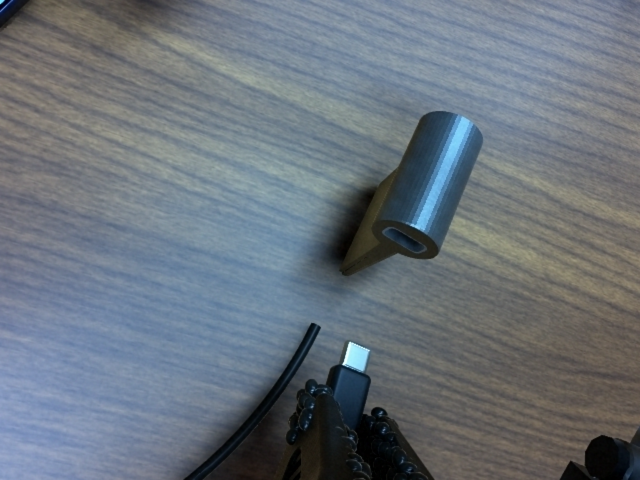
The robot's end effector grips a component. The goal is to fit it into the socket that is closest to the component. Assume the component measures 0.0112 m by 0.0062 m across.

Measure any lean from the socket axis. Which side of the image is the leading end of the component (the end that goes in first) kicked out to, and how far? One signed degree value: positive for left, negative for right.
8°
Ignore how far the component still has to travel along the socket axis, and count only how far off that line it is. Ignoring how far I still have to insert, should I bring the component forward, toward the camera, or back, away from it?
I should bring it forward.
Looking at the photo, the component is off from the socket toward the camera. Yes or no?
No
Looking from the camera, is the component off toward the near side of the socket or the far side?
Far side
